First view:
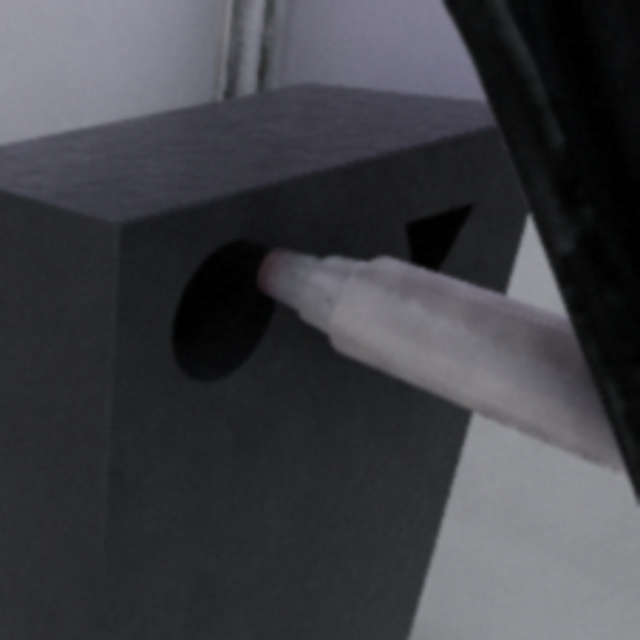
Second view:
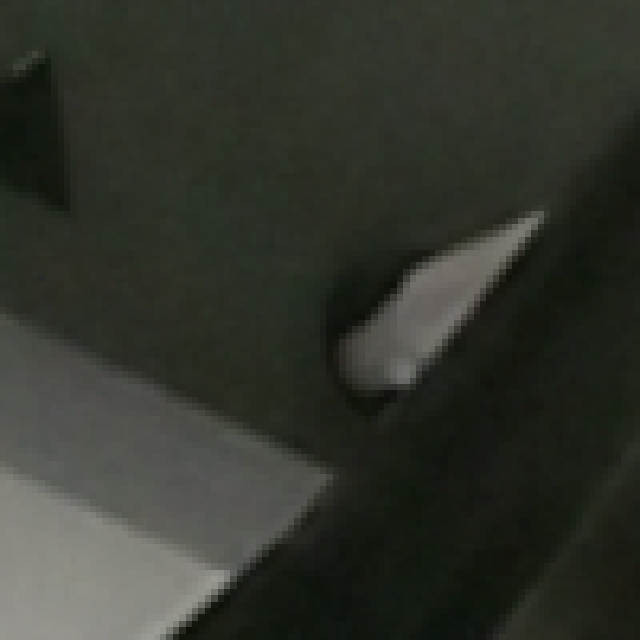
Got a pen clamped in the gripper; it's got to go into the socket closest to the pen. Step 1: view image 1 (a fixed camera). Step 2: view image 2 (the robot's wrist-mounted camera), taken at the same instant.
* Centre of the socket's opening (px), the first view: (226, 313)
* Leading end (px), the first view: (265, 267)
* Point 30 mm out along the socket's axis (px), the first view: (494, 407)
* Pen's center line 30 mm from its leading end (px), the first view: (536, 372)
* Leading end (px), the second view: (356, 365)
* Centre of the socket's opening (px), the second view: (409, 340)
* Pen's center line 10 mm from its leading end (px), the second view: (430, 335)
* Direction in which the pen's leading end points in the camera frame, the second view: [-0.55, 0.29, 0.78]
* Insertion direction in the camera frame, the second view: [-0.51, 0.26, 0.82]
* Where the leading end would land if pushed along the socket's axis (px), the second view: (349, 367)
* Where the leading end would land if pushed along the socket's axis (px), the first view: (258, 265)
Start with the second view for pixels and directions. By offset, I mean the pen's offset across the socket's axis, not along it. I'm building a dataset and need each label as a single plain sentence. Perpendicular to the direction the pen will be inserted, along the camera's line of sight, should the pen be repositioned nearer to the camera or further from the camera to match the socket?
It should be repositioned further from the camera.
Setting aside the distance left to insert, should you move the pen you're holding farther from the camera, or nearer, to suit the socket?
Farther
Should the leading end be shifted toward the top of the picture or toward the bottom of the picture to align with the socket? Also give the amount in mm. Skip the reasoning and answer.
0 mm
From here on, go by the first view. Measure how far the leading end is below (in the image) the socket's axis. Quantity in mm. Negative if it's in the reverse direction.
-6
